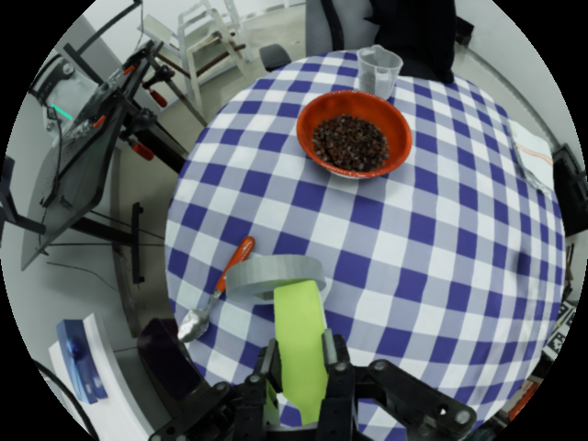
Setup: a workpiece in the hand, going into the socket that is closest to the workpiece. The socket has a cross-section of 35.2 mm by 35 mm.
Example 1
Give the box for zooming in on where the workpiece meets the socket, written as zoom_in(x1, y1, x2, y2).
zoom_in(160, 171, 430, 441)
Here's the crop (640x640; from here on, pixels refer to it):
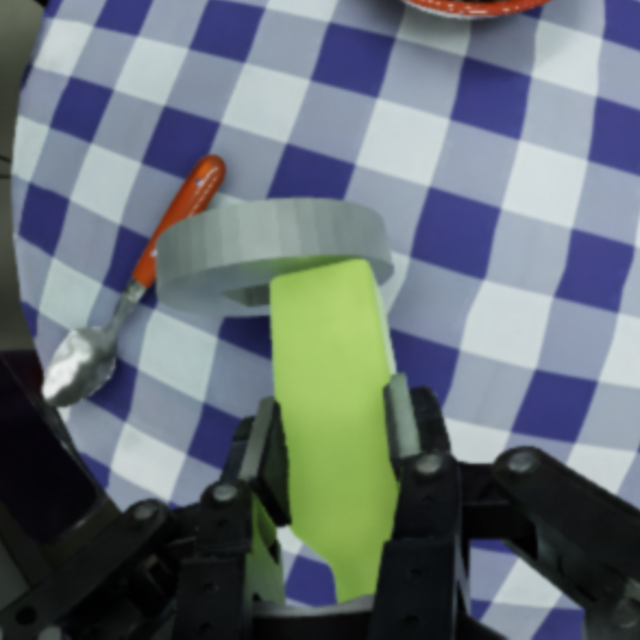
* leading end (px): x=328, y=286
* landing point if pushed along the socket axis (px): x=326, y=275
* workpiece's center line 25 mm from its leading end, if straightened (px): x=339, y=357
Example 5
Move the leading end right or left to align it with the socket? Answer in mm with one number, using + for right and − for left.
-18.8
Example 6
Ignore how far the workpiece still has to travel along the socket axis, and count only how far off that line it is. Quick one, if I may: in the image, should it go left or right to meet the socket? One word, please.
left
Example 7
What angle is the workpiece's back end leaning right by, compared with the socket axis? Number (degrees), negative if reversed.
-3
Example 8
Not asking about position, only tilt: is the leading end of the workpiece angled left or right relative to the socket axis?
right
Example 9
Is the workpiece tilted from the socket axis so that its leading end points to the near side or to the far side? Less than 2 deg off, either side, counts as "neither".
far side
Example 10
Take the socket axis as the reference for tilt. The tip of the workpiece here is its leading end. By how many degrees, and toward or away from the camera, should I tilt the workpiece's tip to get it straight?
15 degrees, toward the camera.
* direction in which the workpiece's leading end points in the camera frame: [-0.09, -0.66, 0.75]
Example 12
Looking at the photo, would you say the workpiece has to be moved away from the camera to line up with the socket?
Yes
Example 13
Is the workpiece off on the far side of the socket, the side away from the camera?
No
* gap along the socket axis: 4.1 mm
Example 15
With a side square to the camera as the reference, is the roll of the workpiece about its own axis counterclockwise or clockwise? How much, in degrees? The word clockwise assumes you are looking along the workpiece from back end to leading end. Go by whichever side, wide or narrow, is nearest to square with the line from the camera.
11 deg counterclockwise
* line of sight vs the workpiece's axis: 62 deg
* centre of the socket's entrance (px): x=276, y=293
